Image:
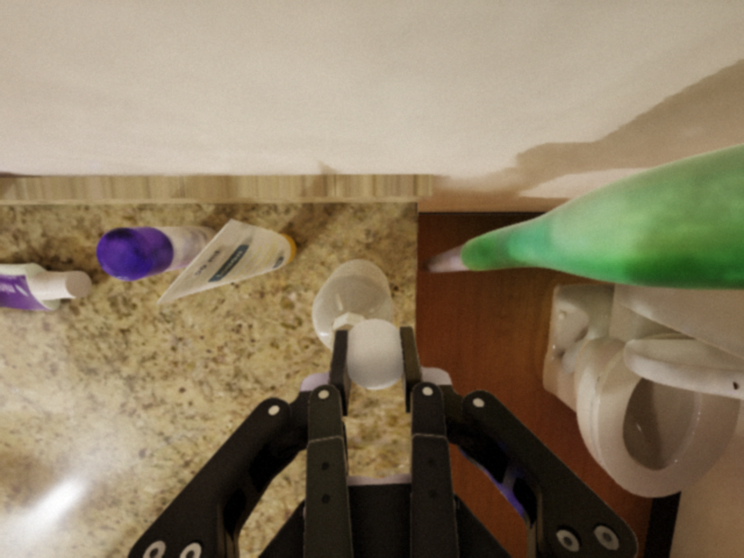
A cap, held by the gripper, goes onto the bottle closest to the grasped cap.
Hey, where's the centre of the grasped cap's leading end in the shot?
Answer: (374, 341)

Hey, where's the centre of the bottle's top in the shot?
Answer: (348, 341)

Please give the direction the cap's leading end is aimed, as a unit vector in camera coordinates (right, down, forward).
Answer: [-0.01, -0.45, 0.89]

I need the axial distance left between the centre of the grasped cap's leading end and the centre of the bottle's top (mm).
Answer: 6.4

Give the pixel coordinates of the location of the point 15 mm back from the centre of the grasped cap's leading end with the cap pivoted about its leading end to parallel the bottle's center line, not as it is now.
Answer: (374, 352)

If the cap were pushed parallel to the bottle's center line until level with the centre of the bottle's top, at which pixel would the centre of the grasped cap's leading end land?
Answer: (374, 337)

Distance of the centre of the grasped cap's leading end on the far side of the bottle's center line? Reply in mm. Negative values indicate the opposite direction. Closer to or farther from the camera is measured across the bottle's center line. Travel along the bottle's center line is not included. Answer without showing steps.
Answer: -3.6

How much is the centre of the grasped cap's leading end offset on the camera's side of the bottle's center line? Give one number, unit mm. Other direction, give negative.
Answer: 3.6

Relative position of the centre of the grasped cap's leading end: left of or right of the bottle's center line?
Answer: right

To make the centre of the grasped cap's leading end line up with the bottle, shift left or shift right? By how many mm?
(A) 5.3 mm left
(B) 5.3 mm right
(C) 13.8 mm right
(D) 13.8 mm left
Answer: D

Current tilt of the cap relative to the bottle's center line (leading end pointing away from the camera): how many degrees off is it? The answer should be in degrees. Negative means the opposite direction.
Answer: -17
